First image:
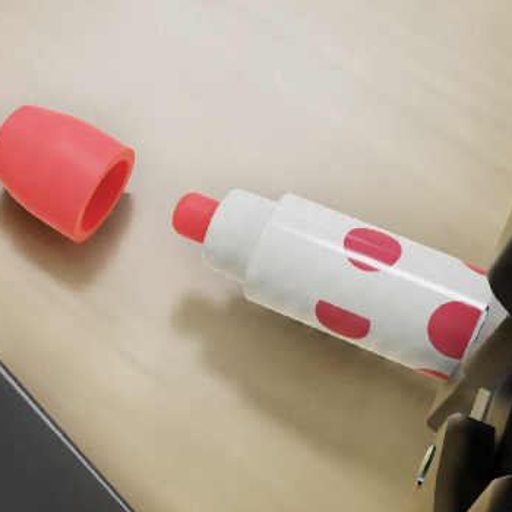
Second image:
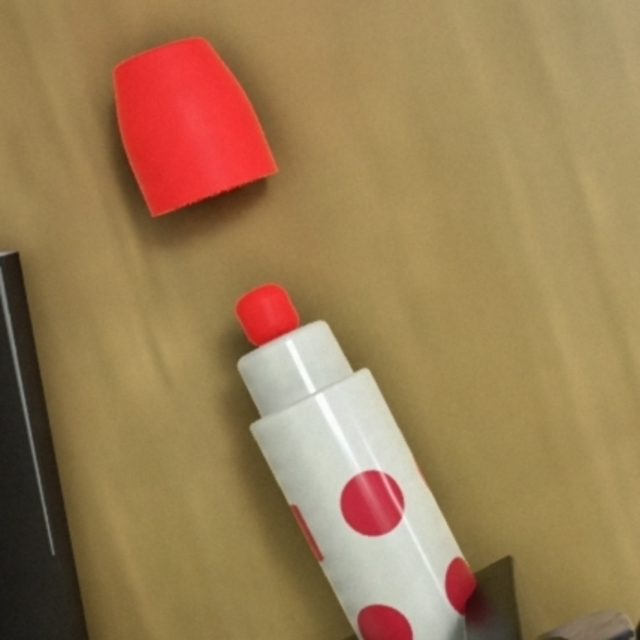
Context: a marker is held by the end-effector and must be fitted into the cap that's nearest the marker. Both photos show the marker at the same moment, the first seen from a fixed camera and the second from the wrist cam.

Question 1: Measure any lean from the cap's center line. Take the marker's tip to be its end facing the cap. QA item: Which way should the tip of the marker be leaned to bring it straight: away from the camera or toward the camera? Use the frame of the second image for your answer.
The tip should be leaned 9° toward the camera.
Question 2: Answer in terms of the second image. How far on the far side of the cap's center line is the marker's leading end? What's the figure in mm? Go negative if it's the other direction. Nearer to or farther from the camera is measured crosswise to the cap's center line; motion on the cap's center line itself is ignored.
-8.5
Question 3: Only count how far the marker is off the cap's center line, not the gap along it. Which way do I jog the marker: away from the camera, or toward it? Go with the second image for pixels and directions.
away
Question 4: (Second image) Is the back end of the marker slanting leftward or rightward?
It slants rightward.
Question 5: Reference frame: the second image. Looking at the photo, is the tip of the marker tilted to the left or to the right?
To the left.
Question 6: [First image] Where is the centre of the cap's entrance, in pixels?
(104,195)
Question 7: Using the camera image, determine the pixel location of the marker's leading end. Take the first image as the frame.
(178,209)
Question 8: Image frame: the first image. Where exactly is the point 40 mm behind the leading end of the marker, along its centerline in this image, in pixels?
(425,310)
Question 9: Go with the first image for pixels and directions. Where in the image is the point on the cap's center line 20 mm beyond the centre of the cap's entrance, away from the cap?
(209,260)
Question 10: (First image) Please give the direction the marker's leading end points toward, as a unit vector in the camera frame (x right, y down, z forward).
[-0.88, -0.38, 0.27]
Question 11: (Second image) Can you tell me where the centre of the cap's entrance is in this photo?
(215,193)
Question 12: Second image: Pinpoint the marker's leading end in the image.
(254,290)
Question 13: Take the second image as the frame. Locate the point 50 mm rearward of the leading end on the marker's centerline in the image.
(430,635)
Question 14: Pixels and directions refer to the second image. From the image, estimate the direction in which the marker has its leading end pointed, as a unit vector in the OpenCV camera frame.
[-0.44, -0.89, -0.08]
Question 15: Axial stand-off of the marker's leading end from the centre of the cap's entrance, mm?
13.0 mm
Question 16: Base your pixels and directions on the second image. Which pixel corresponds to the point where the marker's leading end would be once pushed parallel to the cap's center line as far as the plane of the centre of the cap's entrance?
(214,193)
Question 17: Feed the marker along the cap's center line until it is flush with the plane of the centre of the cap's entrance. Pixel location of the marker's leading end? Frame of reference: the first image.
(107,166)
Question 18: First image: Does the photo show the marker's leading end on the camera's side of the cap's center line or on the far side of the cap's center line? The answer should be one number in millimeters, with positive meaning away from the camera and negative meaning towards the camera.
-7.5
